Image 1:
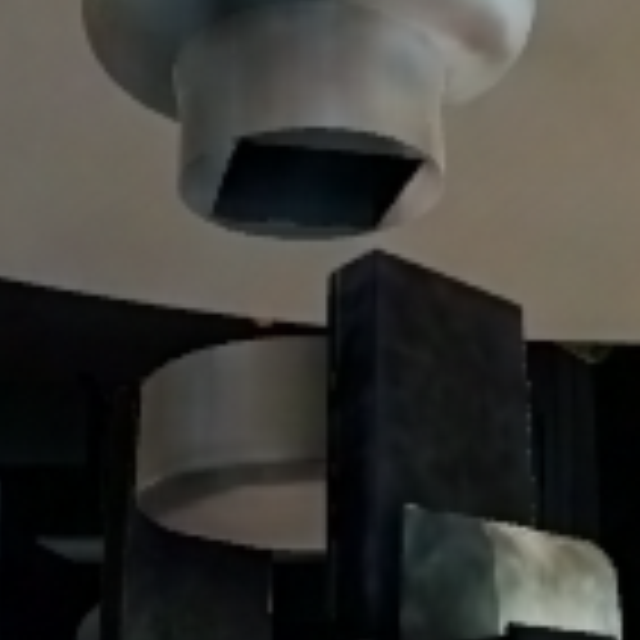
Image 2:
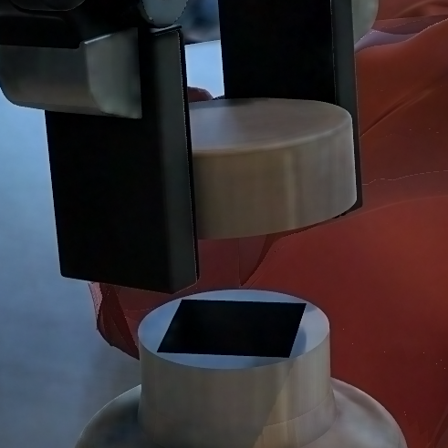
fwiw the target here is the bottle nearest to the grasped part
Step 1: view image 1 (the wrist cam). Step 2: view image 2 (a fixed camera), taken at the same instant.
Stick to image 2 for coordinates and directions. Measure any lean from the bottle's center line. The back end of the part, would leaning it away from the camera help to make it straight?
No
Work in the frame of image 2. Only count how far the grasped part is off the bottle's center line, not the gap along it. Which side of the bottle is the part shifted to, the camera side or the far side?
The camera side, 7.4 mm.
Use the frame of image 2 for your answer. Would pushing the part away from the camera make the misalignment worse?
No
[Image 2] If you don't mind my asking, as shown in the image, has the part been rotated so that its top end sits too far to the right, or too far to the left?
Its top end sits 2° too far to the left.
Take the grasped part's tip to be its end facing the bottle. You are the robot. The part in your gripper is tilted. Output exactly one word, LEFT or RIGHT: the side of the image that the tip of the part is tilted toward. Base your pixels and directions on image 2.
RIGHT
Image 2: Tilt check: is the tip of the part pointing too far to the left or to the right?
right
